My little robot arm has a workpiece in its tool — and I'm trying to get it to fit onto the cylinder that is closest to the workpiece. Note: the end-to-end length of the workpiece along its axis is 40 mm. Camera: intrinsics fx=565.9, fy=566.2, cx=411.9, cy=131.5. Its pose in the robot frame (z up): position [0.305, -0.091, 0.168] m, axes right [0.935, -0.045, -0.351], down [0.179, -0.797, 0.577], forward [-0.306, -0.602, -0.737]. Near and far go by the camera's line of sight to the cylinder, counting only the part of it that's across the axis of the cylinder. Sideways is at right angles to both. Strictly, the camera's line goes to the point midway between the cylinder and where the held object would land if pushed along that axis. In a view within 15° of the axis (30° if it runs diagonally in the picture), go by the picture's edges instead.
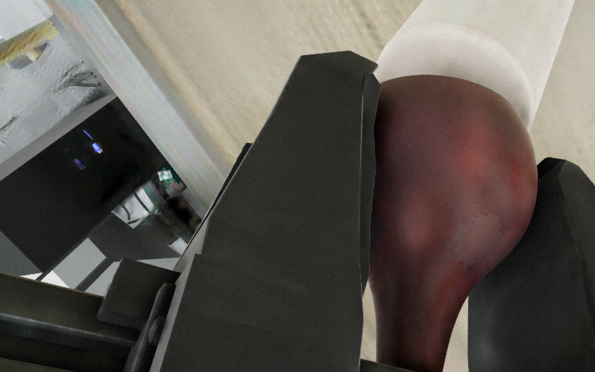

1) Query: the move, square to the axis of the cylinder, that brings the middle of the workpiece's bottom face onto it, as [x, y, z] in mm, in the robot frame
[-0.4, -0.2, 0.0]
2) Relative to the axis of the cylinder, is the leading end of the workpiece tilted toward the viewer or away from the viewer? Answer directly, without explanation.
toward
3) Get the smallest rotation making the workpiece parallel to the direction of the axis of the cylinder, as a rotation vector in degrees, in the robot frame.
[-20, -12, 0]
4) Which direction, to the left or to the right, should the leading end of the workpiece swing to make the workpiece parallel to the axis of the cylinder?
right
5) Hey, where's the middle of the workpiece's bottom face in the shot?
(436, 127)
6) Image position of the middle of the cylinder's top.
(448, 104)
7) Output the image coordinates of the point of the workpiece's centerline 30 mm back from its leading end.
(415, 312)
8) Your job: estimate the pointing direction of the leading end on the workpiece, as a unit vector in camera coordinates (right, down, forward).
[0.12, -0.84, 0.53]
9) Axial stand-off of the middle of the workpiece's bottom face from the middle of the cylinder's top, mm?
7.3 mm
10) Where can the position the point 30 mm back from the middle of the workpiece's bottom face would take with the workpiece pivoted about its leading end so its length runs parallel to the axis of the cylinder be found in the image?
(360, 265)
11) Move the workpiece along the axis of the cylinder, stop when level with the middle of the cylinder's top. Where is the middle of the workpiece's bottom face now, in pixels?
(450, 103)
